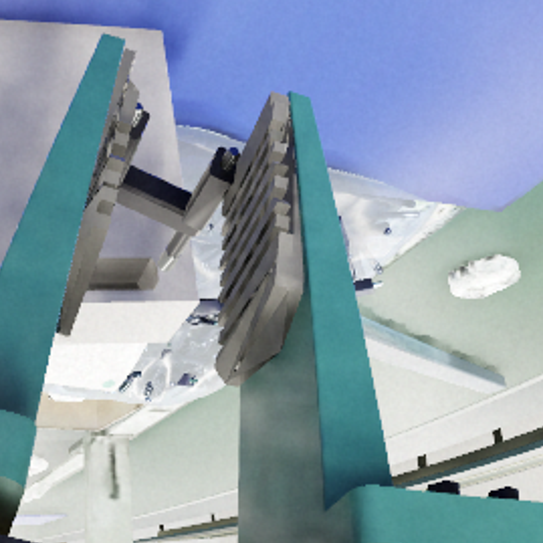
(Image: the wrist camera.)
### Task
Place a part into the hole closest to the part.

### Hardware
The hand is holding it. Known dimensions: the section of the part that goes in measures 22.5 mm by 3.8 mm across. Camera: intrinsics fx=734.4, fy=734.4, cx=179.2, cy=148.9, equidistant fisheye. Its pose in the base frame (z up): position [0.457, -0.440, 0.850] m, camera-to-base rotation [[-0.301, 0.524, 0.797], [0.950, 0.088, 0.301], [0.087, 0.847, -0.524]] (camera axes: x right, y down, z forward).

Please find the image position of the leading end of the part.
(127, 249)

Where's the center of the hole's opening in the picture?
(104, 273)

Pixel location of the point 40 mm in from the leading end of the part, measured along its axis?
(172, 157)

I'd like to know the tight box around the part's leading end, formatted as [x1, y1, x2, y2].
[82, 225, 171, 273]

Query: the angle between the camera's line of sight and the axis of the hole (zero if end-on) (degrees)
25°

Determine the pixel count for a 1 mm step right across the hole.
4.0

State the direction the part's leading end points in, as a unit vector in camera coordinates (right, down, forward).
[-0.27, 0.54, 0.80]

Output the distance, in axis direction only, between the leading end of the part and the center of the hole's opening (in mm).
16 mm

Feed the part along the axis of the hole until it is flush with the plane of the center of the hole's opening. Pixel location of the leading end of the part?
(114, 276)

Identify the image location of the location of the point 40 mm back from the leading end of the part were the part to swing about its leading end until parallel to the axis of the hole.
(169, 160)

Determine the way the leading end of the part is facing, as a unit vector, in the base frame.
[1.00, 0.03, 0.02]

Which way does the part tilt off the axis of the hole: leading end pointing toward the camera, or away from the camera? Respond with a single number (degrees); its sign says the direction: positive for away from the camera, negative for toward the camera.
-1

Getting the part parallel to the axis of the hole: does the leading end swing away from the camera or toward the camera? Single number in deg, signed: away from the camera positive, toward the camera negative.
1

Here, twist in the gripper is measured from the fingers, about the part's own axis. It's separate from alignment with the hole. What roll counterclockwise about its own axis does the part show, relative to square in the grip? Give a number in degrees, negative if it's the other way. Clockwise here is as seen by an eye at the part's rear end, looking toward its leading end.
-11

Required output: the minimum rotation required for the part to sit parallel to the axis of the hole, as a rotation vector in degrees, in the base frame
[0, 1, 1]

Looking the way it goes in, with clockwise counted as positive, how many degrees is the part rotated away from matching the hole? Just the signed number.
+27

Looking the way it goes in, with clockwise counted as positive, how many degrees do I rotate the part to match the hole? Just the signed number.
-27

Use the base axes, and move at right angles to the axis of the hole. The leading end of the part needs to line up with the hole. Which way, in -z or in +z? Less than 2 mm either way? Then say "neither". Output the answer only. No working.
neither

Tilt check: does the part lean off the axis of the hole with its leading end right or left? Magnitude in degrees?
0°

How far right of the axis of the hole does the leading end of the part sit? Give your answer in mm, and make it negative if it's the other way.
3

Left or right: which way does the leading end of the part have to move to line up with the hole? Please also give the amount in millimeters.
Left, 3 mm

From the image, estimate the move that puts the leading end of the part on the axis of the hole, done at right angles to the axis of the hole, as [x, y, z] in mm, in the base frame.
[0.1, -2.4, -0.7]
